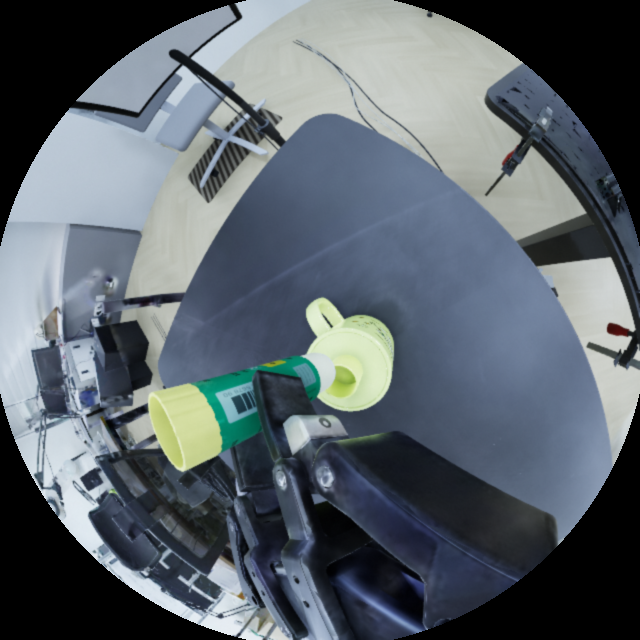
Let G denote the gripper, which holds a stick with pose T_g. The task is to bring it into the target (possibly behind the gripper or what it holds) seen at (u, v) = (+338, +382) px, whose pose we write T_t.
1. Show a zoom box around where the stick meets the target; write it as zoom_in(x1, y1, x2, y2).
zoom_in(210, 290, 400, 480)
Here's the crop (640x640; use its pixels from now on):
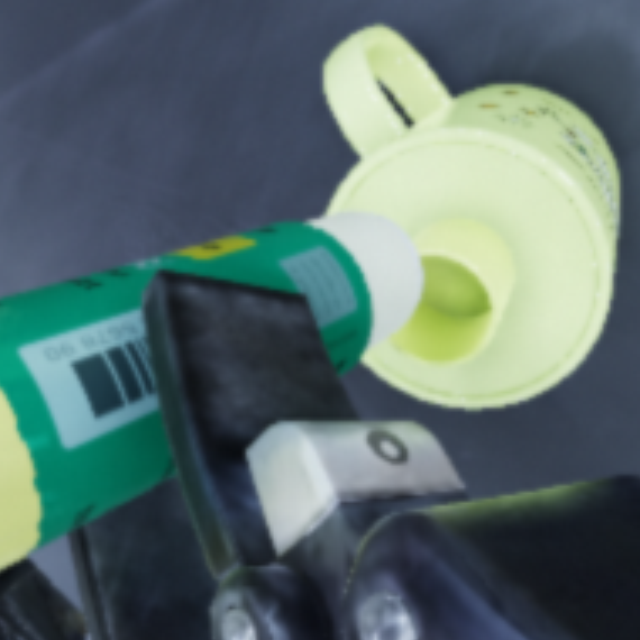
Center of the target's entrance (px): (434, 309)
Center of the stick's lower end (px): (370, 271)
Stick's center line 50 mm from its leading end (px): (207, 343)
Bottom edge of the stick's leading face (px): (367, 327)
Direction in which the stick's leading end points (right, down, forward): [0.50, -0.04, 0.87]
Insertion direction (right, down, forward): [0.32, -0.13, 0.94]
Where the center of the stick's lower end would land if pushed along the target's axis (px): (403, 237)
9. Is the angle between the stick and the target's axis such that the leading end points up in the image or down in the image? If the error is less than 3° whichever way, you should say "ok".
Down
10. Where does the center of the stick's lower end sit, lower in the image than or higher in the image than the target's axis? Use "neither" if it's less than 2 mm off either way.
Higher
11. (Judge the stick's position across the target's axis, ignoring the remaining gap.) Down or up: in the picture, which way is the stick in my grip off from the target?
up
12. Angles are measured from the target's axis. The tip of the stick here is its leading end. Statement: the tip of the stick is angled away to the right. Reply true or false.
true
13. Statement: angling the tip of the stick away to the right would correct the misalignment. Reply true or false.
false
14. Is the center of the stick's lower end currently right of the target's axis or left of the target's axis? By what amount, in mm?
Left, 8.0 mm
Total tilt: 11.7°
